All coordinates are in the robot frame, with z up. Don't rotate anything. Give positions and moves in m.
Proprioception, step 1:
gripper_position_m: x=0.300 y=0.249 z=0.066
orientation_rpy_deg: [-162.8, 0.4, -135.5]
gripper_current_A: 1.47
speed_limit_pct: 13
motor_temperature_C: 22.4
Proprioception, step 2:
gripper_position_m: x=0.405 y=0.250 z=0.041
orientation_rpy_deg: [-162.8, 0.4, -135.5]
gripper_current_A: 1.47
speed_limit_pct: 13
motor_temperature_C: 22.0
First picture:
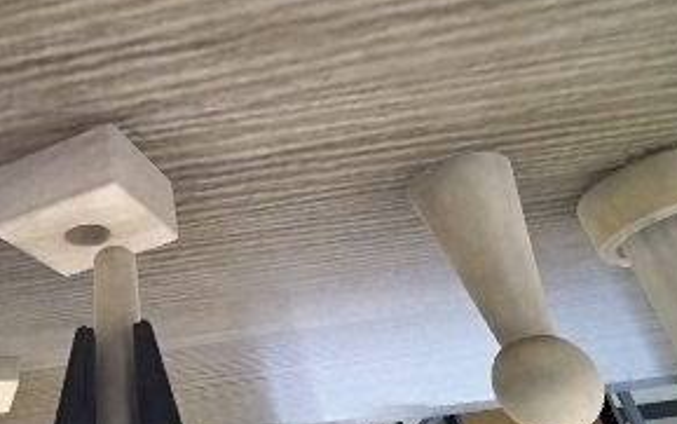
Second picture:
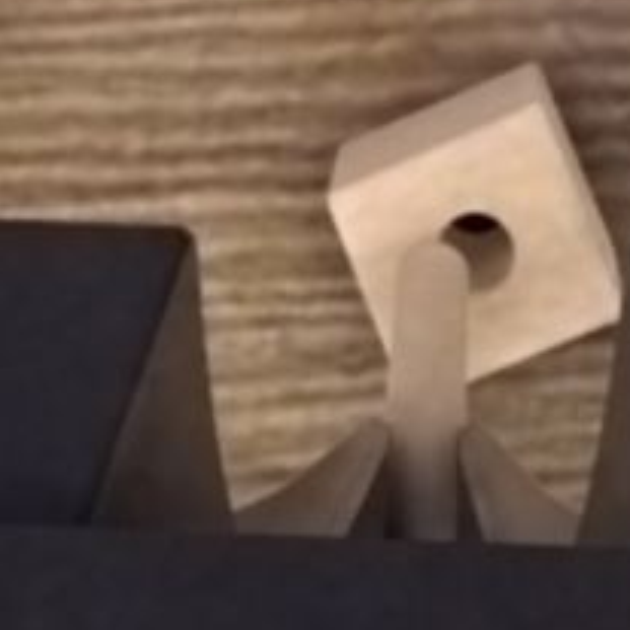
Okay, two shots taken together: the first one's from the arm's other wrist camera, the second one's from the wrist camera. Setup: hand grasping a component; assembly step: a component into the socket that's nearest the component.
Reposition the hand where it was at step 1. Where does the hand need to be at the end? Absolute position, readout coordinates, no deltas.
x=0.300 y=0.249 z=0.066

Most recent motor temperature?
22.0 C

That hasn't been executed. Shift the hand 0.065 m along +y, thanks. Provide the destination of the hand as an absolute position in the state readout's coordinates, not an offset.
x=0.405 y=0.315 z=0.041

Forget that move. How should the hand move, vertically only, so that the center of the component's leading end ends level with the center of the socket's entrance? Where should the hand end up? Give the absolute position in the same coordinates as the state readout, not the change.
x=0.405 y=0.250 z=0.036
